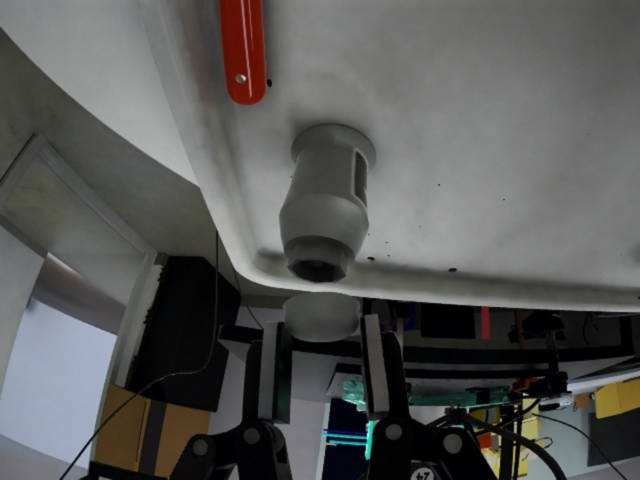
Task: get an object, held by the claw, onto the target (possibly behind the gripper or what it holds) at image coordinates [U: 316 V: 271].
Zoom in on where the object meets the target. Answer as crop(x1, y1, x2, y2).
crop(240, 240, 380, 380)
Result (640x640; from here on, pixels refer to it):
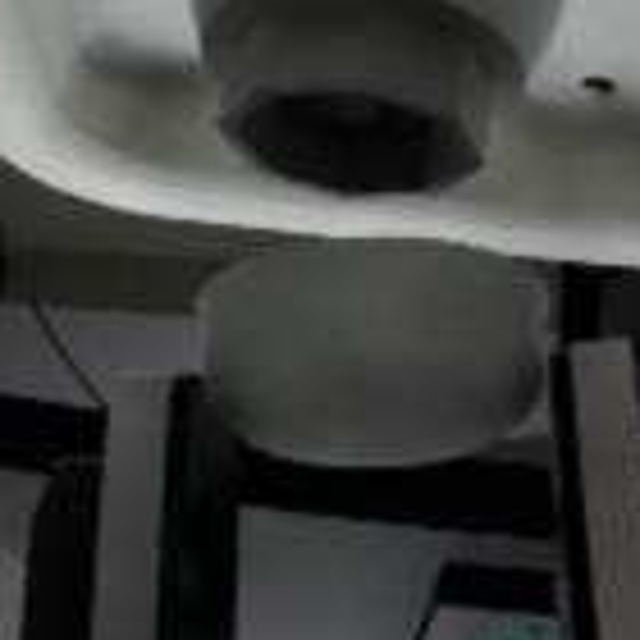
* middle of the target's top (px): (350, 146)
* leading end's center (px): (373, 310)
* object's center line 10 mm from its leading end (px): (376, 423)
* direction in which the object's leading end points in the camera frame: [-0.02, -0.82, 0.57]
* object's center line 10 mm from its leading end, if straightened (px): (358, 423)
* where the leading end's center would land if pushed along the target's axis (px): (394, 154)

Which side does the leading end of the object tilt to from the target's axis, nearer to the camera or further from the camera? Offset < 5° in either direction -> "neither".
neither

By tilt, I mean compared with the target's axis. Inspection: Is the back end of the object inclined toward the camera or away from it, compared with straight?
The back end is inclined 3° toward the camera.

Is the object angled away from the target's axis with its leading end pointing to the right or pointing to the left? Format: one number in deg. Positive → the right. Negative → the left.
-8

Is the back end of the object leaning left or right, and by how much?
Right, 8°
